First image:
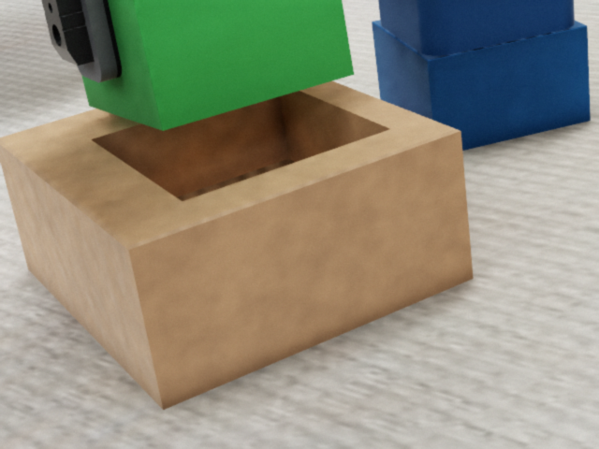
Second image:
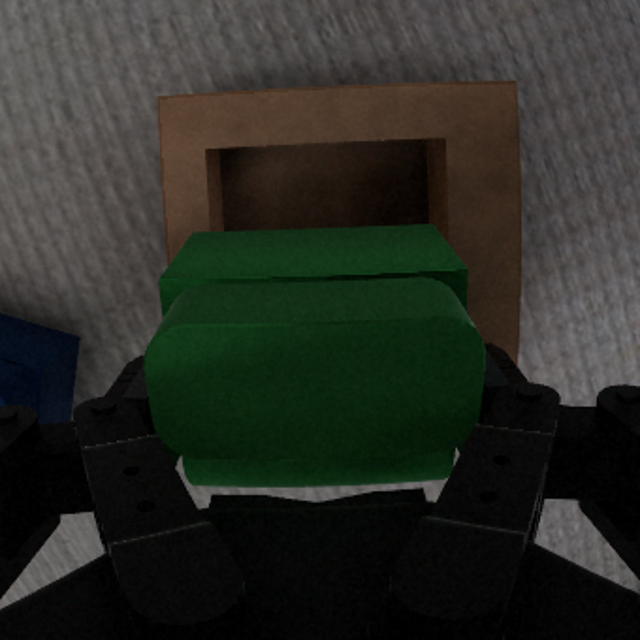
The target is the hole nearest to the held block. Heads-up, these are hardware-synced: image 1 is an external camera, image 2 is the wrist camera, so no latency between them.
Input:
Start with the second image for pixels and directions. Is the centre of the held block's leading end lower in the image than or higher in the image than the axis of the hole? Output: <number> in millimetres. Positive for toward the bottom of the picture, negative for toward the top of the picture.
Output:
19.8
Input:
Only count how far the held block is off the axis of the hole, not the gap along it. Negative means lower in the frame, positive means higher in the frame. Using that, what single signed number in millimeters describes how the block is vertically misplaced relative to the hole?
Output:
-19.8 mm
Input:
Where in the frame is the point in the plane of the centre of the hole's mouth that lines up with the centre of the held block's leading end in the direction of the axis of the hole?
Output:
(315, 331)
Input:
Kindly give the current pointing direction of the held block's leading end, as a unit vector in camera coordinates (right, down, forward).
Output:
[0.05, -0.19, 0.98]
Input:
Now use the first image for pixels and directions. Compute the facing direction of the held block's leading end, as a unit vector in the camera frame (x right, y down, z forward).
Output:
[0.18, 0.93, 0.31]
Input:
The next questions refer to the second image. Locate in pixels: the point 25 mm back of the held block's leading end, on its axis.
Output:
(316, 385)
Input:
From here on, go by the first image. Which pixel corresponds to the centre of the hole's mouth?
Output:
(235, 134)
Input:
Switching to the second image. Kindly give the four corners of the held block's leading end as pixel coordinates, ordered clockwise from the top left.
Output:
(191, 232), (433, 223), (425, 429), (212, 435)
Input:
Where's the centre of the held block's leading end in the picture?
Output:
(316, 339)
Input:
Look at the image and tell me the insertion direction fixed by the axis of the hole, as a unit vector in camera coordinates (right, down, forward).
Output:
[0.03, -0.07, 1.00]
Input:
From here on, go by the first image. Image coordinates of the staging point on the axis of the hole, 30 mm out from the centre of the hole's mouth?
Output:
(218, 36)
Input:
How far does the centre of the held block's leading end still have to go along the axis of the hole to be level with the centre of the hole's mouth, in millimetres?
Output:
7.9 mm
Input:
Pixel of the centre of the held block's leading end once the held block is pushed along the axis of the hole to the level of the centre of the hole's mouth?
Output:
(220, 114)
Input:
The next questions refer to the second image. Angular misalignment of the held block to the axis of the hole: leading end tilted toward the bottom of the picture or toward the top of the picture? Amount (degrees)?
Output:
7 degrees up
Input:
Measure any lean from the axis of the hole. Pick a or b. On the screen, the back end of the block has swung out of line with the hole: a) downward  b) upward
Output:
a
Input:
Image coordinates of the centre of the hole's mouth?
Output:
(331, 262)
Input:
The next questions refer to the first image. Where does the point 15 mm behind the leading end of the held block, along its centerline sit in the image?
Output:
(206, 43)
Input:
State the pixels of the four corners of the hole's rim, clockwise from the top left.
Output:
(90, 139), (277, 81), (390, 129), (182, 201)
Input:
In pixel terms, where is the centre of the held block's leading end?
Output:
(216, 90)
